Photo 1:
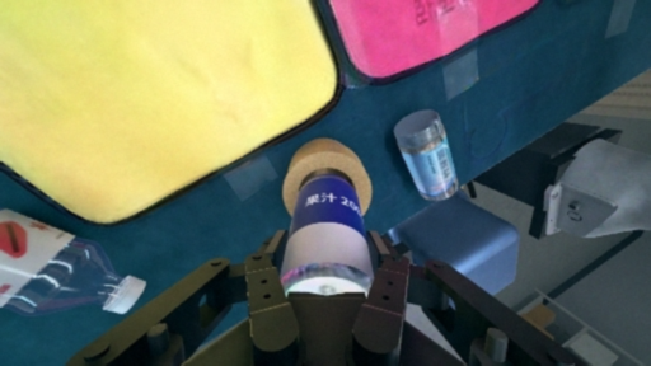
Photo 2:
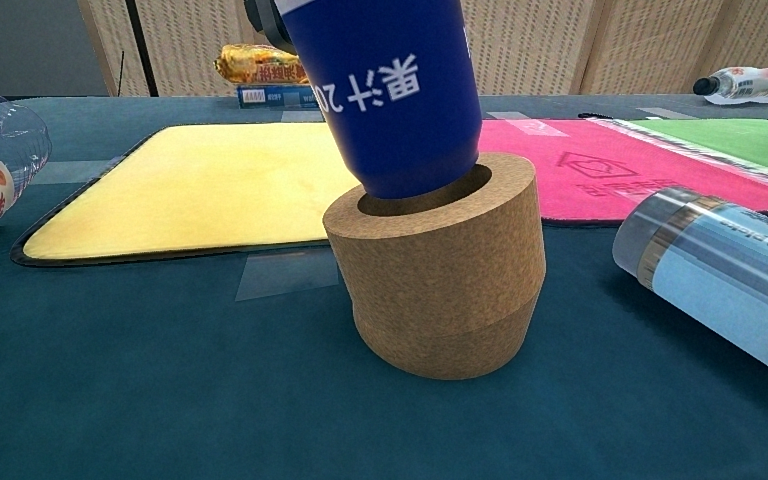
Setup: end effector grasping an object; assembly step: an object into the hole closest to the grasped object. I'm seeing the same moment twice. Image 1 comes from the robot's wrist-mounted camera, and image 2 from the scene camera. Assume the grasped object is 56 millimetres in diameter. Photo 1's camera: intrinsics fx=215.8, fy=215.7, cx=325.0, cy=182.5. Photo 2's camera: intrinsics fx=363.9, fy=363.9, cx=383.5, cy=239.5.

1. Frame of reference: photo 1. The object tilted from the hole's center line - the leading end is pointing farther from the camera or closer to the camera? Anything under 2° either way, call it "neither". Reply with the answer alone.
Closer
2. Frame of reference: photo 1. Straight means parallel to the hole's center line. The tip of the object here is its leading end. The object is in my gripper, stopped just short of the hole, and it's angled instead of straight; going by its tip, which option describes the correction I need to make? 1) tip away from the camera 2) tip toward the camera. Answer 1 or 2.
1
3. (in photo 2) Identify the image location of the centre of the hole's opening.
[422, 186]
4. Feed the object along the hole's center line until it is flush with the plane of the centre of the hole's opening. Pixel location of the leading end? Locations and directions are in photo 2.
[423, 184]
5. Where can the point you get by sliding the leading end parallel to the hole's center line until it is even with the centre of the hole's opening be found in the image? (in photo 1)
[327, 192]
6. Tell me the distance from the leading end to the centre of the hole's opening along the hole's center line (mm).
8 mm
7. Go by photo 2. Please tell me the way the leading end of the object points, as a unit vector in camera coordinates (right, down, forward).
[0.32, 0.78, 0.54]
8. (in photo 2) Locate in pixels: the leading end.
[418, 166]
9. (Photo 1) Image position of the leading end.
[327, 196]
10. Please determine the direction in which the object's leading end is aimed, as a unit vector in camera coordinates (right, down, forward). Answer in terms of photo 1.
[0.01, -0.53, 0.85]
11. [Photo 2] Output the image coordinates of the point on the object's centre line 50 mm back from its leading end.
[379, 36]
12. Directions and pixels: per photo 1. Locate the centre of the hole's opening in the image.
[327, 195]
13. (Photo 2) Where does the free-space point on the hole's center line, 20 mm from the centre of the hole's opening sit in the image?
[410, 139]
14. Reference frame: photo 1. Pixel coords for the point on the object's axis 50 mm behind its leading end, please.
[327, 235]
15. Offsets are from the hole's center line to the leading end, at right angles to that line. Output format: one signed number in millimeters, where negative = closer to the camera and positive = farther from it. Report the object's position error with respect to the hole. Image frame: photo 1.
-3
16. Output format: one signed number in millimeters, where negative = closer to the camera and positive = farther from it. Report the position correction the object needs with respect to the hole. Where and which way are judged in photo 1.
3
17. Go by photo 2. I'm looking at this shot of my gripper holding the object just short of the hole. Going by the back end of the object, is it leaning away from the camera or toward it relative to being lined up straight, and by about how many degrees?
Toward the camera, 9°
